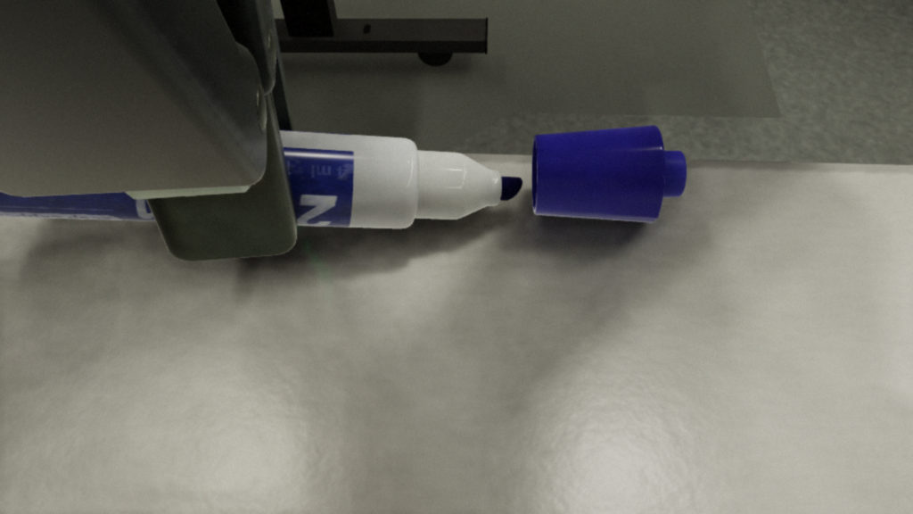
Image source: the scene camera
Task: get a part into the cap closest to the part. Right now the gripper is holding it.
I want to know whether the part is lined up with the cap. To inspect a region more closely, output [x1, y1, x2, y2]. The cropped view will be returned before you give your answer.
[350, 70, 550, 270]
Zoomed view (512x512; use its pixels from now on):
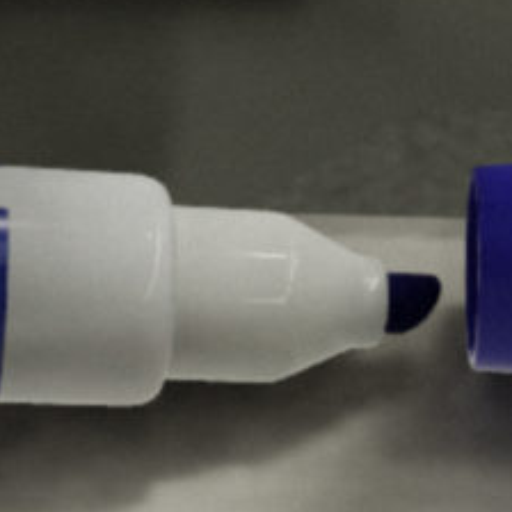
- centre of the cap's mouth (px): [472, 269]
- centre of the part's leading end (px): [437, 294]
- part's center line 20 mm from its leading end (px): [183, 281]
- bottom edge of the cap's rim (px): [471, 357]
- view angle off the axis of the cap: 86.0°
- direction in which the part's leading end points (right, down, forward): [0.98, 0.02, 0.22]
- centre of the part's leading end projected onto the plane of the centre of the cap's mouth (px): [470, 294]
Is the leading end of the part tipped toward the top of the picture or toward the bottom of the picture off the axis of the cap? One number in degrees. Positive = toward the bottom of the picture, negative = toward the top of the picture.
3.1
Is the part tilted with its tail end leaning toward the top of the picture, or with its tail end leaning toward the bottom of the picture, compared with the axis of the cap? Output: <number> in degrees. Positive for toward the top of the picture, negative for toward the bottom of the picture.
3.1
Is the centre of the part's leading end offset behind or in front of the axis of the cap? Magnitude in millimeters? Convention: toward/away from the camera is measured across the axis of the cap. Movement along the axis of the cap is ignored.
Unclear from this view: somewhere between 0.0 mm and 11.0 mm behind. I'd look again from closer, or from another side.
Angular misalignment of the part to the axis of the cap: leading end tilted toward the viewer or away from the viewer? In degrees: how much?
14.7° away
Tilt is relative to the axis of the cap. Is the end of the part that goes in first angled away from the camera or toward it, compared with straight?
away
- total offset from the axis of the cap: 2.9 mm
